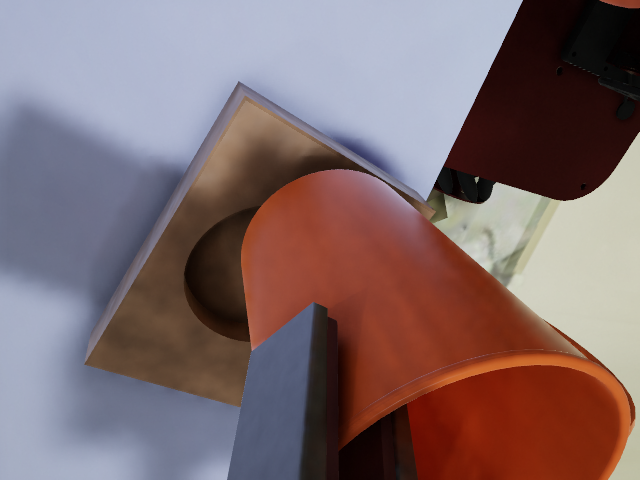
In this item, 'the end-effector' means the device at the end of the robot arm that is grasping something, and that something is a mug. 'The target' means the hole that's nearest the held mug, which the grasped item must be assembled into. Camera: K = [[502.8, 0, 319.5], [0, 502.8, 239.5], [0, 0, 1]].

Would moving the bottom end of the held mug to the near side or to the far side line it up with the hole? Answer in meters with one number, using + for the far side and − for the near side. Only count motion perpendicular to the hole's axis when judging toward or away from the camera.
0.015
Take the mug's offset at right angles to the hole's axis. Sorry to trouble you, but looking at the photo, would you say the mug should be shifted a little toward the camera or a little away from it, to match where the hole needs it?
away
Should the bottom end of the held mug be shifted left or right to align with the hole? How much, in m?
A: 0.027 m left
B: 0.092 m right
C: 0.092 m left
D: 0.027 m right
A
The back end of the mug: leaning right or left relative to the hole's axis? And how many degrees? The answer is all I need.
1° right
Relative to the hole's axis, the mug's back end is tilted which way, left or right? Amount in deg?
1° right
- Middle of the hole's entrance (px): (268,278)
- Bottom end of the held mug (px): (328,250)
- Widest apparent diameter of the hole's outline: 166 px
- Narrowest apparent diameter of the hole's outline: 134 px
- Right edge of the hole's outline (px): (345,250)
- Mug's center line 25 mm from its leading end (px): (348,287)
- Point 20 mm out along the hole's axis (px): (276,307)
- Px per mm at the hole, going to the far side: 1.9
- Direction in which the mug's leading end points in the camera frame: [-0.26, -0.49, 0.83]
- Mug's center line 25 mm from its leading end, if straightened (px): (346,287)
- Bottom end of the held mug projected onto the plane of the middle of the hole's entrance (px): (318,229)
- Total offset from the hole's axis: 0.031 m
